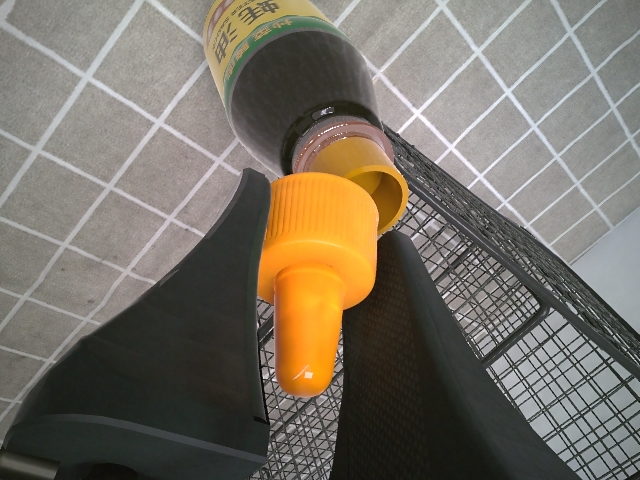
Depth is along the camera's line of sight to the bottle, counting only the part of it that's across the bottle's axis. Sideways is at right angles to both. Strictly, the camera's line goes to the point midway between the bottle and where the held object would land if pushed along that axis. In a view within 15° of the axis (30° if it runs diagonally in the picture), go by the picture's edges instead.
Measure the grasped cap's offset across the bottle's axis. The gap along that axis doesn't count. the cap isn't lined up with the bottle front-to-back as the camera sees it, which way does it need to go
back, away from the camera

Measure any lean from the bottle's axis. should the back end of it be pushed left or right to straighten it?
right

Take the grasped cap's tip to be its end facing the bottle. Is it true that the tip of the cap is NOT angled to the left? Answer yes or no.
yes

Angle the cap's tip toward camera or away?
away

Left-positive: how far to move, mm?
-13.2 mm

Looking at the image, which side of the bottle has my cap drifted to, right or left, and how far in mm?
Left, 13.2 mm
